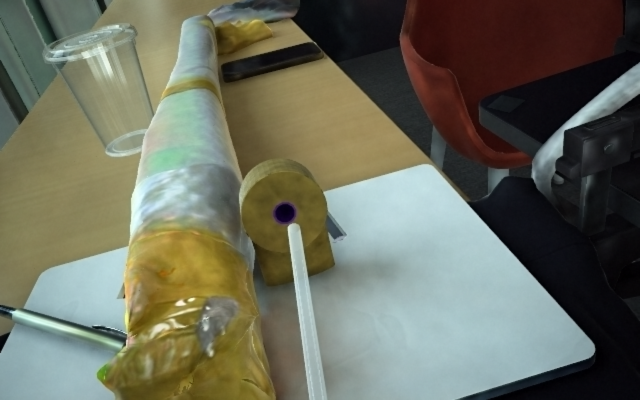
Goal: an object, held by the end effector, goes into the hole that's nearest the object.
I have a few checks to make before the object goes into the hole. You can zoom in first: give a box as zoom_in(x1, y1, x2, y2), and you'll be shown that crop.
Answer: zoom_in(240, 180, 350, 290)
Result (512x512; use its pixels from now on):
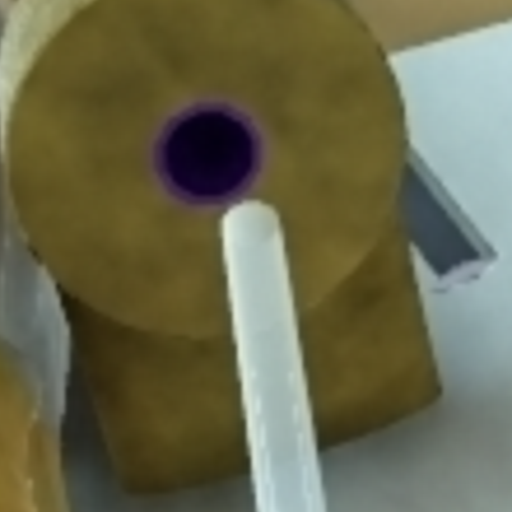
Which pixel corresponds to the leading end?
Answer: (250, 224)
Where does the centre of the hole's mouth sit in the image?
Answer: (209, 154)
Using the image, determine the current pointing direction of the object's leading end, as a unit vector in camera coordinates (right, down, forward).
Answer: [-0.13, -0.59, 0.79]
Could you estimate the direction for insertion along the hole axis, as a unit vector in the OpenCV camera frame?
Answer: [-0.18, -0.31, 0.93]
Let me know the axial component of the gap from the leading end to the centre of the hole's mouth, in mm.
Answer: 11
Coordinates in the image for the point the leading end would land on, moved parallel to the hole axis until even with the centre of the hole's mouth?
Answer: (237, 186)
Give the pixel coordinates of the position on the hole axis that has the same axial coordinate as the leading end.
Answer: (221, 191)
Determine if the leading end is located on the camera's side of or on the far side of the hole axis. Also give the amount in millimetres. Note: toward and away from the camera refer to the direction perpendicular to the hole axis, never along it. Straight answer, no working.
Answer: 4 mm to the far side
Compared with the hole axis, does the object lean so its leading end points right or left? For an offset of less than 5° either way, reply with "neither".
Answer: right
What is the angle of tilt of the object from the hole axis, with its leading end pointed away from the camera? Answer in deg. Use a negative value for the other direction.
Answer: -16.9
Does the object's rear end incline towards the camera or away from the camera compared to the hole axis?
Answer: away
